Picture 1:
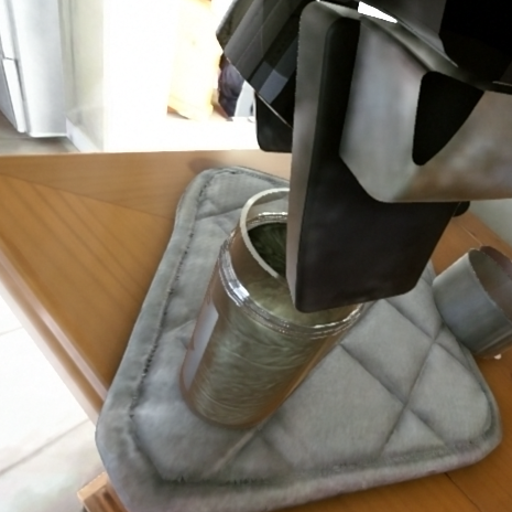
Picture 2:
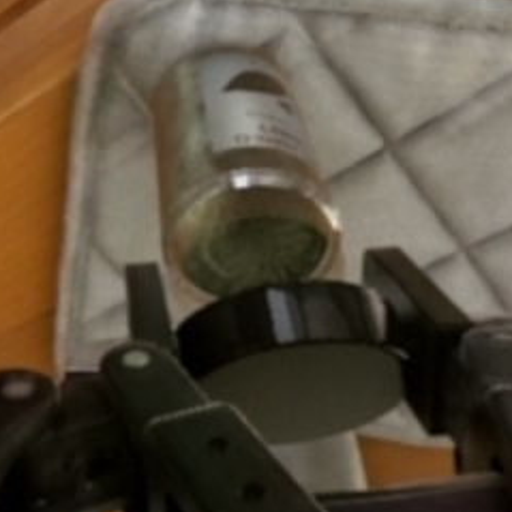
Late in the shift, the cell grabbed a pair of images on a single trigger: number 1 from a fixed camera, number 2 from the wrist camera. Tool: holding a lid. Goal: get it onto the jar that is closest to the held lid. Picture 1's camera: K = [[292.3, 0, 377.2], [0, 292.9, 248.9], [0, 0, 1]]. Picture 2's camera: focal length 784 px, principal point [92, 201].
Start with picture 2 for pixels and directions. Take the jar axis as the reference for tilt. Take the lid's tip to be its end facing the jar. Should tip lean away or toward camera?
away
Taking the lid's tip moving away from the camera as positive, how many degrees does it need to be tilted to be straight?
15°
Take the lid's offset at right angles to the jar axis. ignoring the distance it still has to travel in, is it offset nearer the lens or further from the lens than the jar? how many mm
nearer the lens, 10.1 mm
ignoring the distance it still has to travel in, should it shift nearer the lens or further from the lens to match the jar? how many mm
further from the lens, 10.1 mm
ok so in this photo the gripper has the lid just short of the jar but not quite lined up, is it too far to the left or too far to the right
too far to the right
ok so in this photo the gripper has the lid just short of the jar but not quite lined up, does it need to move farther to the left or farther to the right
farther to the left
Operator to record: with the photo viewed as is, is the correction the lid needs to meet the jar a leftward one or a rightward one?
Leftward
